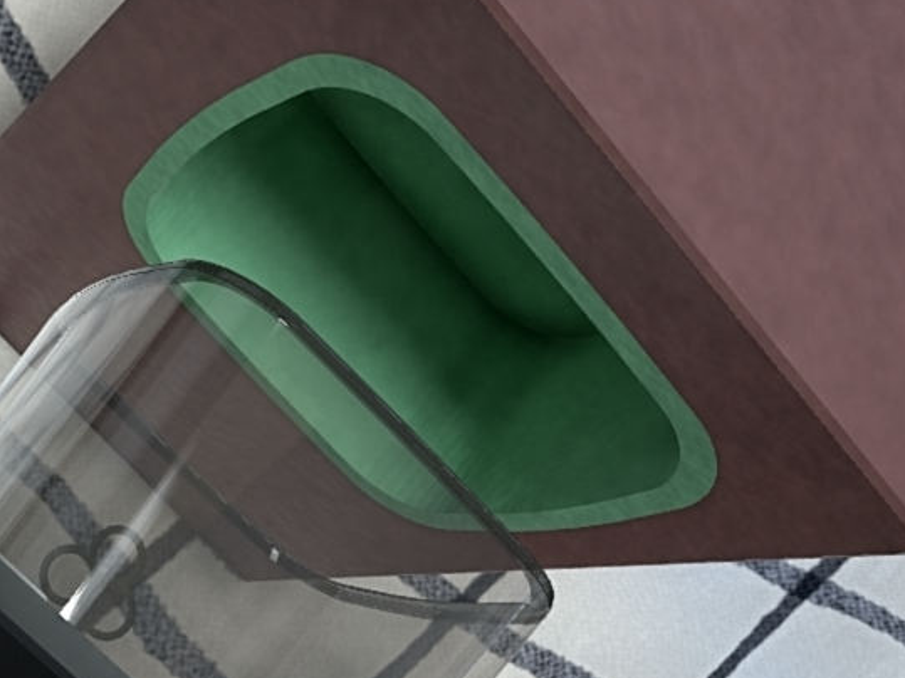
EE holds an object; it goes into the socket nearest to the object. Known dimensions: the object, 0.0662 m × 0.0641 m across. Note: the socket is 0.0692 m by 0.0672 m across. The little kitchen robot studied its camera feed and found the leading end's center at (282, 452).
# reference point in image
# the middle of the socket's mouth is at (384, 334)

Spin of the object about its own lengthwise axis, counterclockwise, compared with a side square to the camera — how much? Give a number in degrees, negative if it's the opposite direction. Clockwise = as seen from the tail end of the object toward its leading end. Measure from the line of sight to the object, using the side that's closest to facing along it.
-21
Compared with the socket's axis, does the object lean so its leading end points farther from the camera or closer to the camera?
closer
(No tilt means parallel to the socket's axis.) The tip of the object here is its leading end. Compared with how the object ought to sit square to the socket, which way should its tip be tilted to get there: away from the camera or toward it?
Away from the camera
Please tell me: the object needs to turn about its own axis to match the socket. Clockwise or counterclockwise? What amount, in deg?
2 deg counterclockwise
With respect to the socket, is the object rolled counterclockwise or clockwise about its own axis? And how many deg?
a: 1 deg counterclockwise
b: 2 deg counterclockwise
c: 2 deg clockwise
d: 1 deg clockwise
c
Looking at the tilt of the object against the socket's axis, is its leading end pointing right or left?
left
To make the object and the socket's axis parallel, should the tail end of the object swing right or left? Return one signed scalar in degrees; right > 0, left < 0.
-2
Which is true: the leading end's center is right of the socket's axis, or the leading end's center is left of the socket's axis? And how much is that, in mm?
0 mm
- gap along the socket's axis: 23 mm
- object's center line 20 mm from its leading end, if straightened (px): (189, 565)
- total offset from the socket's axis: 1 mm
